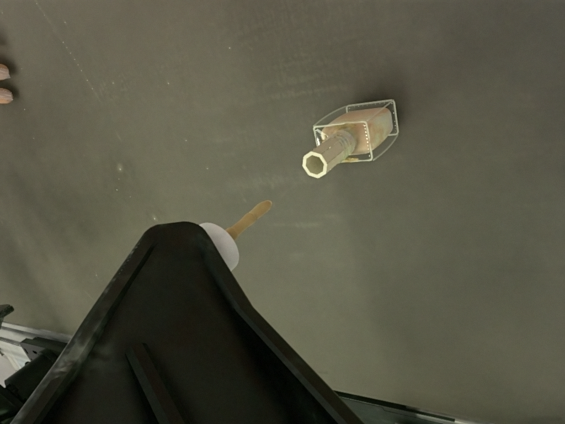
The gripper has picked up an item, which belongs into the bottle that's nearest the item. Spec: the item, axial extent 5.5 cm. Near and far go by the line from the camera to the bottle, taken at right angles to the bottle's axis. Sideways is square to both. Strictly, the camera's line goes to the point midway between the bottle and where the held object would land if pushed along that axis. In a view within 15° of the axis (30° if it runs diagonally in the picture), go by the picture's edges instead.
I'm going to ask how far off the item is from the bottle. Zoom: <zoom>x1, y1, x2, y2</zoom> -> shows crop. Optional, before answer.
<zoom>220, 100, 380, 260</zoom>
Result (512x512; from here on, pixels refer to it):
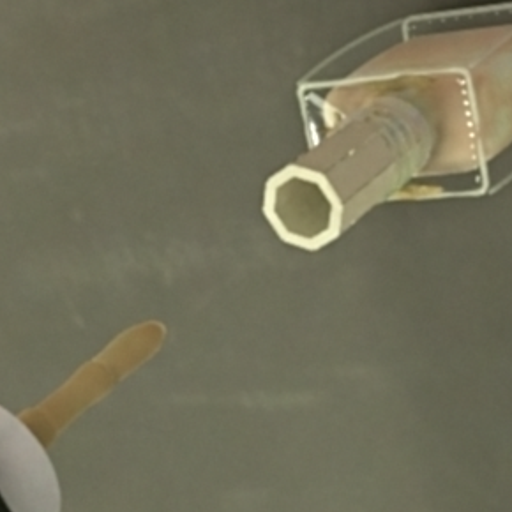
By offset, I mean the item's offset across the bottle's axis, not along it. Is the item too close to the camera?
Yes.
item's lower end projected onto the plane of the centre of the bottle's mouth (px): x=328, y=190
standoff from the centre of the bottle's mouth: 39 mm
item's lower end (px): x=155, y=328
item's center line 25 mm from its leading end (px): x=3, y=457
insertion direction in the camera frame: [0.51, -0.44, 0.73]
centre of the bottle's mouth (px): x=302, y=208
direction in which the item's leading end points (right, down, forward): [0.50, -0.46, 0.74]
